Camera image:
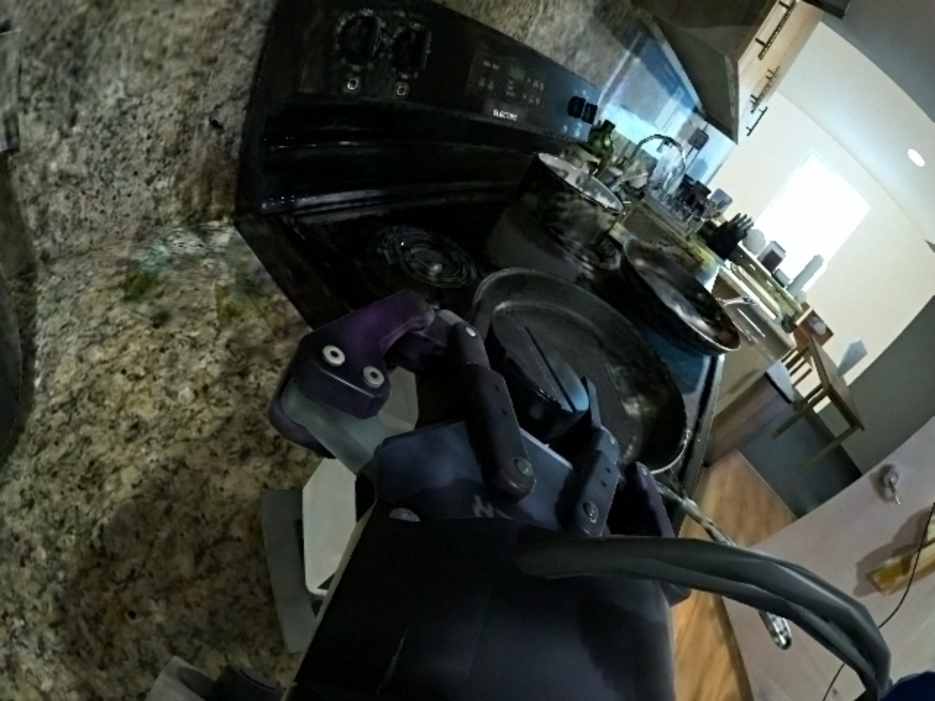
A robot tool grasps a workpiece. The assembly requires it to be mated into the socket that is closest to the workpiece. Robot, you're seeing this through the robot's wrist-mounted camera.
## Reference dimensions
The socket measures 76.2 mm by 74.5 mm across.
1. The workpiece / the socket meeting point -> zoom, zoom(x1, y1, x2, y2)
zoom(200, 321, 580, 701)
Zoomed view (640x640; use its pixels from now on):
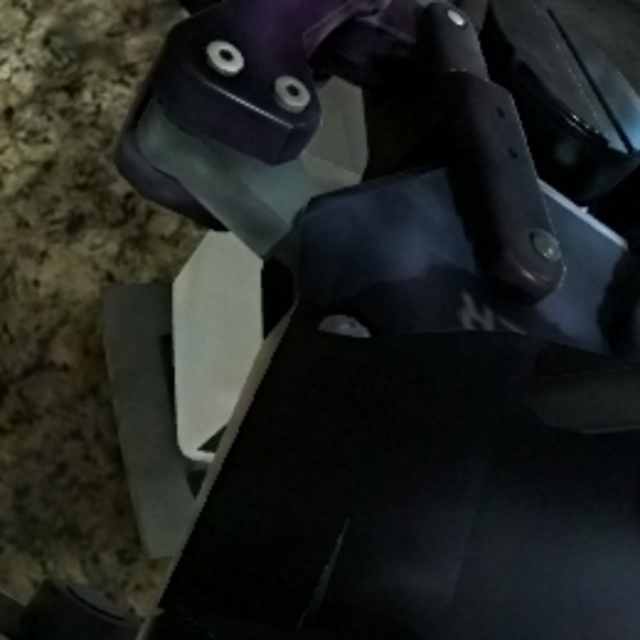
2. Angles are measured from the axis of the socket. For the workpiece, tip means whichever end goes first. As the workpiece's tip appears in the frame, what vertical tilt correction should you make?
Tip tilted up
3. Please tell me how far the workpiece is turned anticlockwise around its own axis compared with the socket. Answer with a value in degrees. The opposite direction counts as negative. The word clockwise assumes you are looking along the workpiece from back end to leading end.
-11
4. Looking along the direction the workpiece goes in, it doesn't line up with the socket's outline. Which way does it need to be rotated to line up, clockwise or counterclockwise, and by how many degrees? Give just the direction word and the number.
counterclockwise 11
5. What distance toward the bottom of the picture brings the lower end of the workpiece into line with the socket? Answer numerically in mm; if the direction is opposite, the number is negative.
2.3
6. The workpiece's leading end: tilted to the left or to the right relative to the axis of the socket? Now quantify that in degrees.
13° left
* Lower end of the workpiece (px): (262, 378)
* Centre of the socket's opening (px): (263, 395)
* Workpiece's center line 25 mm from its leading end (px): (293, 350)
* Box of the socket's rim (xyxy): [153, 299, 377, 503]
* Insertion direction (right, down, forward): [-0.42, 0.65, 0.63]
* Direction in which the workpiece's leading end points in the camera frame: [-0.61, 0.70, 0.39]
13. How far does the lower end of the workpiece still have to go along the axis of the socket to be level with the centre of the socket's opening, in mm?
Can't tell exactly at this size: about 7 to 37 mm. A closer look would settle it.
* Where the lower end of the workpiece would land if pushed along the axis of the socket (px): (255, 388)
